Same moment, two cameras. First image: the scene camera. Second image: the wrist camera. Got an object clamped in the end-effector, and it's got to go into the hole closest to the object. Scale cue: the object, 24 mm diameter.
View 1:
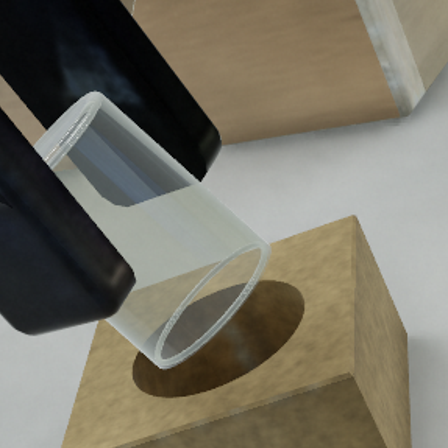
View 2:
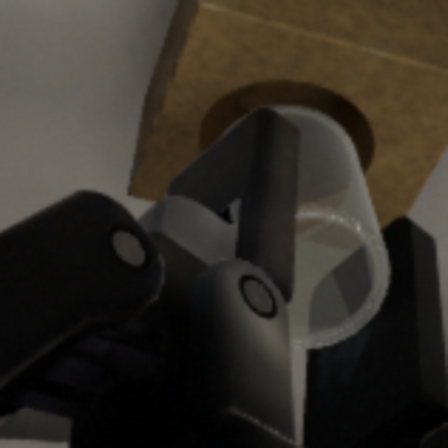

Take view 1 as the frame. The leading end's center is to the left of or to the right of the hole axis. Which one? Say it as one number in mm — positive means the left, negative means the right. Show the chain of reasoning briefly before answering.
Leading end at (212, 305), hole at (217, 336)
Gap along the axis ≈ 5.0 mm
Pushed straight in, it lands at (227, 332)
Its miss has a component of 10.8 px to the right
Scale that way ≈ 6.77 px/mm
Offset = 10.8 / 6.77 = 1.6 mm
=> -1.6
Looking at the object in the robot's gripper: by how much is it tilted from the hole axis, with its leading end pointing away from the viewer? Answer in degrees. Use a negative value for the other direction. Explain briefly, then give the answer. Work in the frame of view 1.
If it were straight, the object would be seen about 64° from end-on
It's seen about 75° from end-on
Its back end leans 75 - 64 = 11° away from the viewer, so its leading end points toward the viewer
=> -11
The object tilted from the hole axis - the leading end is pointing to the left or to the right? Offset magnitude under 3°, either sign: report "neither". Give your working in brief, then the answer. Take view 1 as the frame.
Leading end at (212, 305)
30 mm back along its center line: (52, 161)
If it were straight, that would be at (116, 123)
The difference has a component of 75.6 px to the left
At about 7.45 px/mm, that's 75.6 / 7.45 = 10.1 mm
Its back end leans asin(10.1 / 30) = 20° that way, so its leading end points to the right
=> Right
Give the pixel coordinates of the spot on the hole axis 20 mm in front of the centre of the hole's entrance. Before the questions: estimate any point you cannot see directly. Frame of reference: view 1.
(156, 223)
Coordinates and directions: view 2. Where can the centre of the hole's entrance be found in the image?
(286, 144)
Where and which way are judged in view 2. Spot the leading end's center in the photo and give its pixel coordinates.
(282, 174)
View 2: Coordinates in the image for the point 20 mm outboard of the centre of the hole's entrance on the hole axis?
(279, 241)
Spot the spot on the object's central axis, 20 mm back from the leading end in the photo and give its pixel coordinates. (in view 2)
(298, 237)
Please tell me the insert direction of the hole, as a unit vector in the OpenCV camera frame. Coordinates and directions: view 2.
[0.05, -0.70, 0.72]
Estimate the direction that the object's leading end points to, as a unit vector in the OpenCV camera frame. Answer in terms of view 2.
[-0.11, -0.41, 0.91]
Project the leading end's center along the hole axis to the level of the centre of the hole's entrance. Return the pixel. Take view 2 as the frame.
(284, 151)
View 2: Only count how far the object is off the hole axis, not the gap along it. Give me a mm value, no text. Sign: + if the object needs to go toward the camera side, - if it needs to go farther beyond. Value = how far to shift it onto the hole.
1.6
